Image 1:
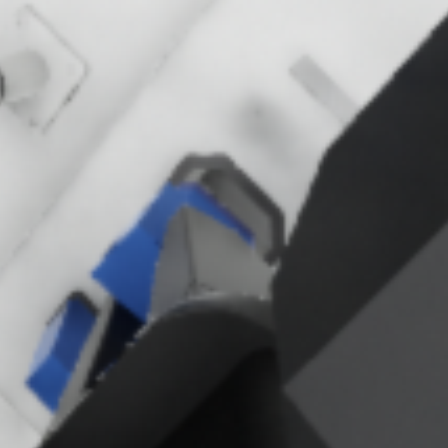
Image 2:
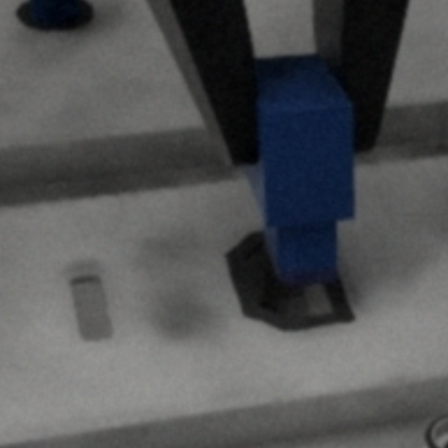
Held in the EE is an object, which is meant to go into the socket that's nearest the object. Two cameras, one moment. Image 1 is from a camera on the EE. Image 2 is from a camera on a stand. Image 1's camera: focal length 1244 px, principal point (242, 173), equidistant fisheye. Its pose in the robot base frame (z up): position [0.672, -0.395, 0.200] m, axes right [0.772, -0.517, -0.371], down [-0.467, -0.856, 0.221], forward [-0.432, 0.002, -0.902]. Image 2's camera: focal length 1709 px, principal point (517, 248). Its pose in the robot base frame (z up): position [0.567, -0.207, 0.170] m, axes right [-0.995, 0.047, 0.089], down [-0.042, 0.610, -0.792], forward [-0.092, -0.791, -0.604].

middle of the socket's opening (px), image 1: (227, 213)
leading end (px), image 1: (211, 223)
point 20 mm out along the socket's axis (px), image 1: (177, 246)
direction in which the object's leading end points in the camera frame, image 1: [0.22, -0.36, 0.90]
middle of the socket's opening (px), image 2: (285, 277)
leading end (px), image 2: (298, 258)
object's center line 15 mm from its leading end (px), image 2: (295, 161)
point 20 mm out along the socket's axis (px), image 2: (287, 162)
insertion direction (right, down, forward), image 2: [-0.09, 0.79, 0.60]
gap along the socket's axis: 3 mm
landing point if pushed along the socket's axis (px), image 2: (298, 278)
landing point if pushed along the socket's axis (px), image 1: (219, 218)
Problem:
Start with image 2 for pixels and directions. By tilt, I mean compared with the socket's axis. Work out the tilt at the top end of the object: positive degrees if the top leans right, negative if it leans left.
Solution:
-2.2°
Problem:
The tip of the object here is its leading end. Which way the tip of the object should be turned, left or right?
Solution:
It should be turned to the left.
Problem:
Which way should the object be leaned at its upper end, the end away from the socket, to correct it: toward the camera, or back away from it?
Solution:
Toward the camera
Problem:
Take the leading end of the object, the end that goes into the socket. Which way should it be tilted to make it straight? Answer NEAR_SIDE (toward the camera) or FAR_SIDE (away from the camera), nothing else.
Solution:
FAR_SIDE
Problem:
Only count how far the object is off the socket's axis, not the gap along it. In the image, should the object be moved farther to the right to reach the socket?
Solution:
No
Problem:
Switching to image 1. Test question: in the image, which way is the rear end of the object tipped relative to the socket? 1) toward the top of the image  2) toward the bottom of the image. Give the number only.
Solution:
2
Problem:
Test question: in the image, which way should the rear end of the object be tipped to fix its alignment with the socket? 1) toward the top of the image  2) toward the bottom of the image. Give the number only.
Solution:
1
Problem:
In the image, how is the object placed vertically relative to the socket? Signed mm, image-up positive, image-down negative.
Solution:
-1 mm
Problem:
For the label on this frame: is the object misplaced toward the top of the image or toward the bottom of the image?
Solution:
Bottom
